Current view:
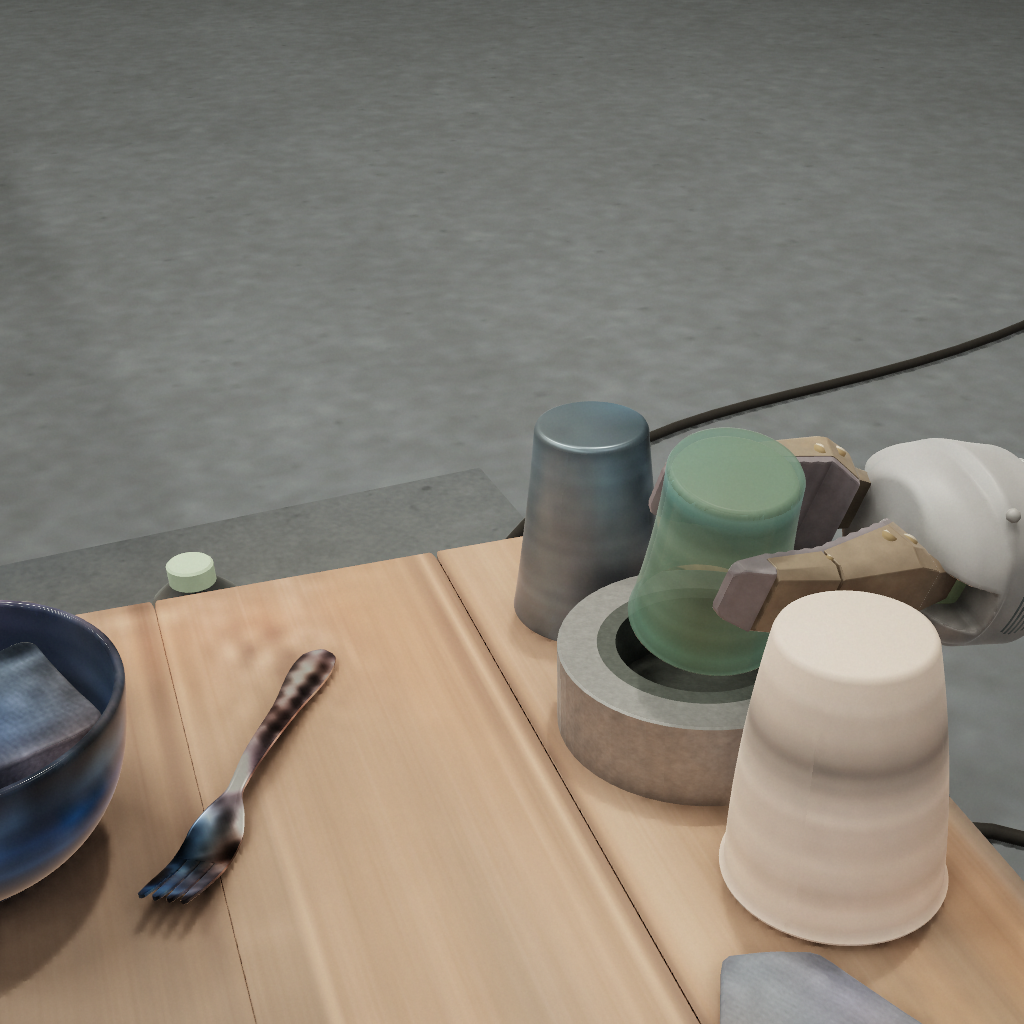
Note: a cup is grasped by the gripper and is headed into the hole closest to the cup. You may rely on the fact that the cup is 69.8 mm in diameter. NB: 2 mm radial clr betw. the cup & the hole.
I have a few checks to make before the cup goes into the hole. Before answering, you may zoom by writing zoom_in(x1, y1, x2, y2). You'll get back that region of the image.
zoom_in(470, 400, 850, 780)
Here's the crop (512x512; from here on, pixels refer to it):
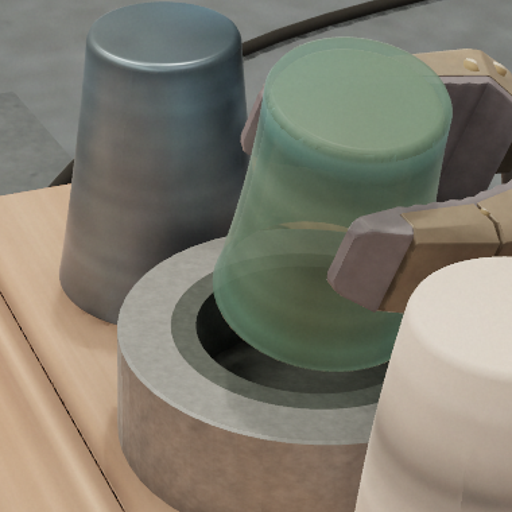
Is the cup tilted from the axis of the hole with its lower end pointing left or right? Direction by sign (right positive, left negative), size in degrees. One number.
-6
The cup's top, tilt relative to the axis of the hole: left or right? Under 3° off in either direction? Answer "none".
right
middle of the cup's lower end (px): (320, 292)
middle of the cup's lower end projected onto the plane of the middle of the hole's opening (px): (319, 317)
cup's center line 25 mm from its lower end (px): (331, 237)
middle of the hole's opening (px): (310, 327)
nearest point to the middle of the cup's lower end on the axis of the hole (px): (312, 302)
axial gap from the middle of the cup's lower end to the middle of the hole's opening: 9.5 mm
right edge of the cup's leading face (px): (428, 306)
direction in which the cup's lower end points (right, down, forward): [-0.06, 0.74, 0.67]
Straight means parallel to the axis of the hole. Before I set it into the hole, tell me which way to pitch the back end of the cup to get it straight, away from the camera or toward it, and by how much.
Away from the camera by 12°
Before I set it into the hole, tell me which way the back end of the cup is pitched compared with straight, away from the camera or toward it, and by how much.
Toward the camera by 12°
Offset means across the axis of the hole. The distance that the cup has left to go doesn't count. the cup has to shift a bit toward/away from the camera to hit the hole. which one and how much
toward, 5.8 mm
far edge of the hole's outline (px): (313, 266)
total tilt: 14°
